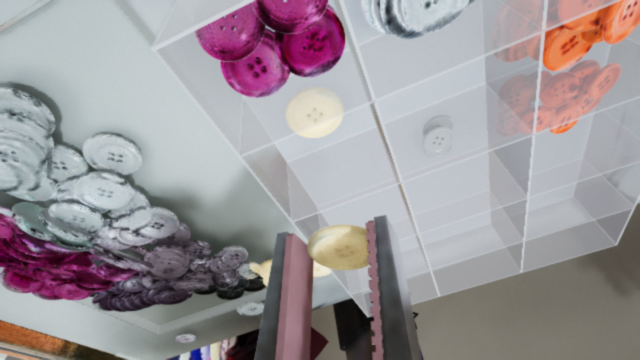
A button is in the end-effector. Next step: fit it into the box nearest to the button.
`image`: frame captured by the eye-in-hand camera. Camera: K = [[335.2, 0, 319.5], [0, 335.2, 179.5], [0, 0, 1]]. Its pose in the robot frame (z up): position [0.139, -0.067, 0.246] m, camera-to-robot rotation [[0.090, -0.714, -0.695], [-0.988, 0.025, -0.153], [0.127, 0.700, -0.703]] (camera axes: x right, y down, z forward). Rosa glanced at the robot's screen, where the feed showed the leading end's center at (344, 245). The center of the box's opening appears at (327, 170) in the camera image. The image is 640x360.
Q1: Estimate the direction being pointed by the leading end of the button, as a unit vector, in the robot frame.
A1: [0.02, -0.17, -0.98]
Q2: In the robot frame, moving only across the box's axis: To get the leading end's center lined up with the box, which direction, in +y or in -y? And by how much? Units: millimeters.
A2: +y, 4.8 mm
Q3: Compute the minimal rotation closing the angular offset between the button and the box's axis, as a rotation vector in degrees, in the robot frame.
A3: [10, 1, 0]
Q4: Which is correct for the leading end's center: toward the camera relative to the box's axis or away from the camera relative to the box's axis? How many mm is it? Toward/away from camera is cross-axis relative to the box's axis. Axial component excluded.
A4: away, 16.5 mm
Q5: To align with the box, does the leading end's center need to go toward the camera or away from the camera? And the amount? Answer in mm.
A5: toward, 16.5 mm
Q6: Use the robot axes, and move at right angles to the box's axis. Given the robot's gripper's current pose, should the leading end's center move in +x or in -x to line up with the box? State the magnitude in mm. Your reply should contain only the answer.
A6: +x, 15.8 mm
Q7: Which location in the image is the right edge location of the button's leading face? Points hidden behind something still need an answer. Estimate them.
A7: (381, 243)
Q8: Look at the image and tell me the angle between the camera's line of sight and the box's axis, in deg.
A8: 44°
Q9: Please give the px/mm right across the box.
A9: 2.3
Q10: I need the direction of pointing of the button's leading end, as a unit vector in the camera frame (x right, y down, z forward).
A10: [0.05, -0.71, 0.70]
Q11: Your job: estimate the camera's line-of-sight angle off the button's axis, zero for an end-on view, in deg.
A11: 56°
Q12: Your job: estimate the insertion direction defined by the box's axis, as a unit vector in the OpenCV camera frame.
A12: [-0.13, -0.70, 0.70]
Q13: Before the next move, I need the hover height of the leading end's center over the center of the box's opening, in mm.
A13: 27.6 mm
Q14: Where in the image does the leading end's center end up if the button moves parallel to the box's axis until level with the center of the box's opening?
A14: (333, 195)
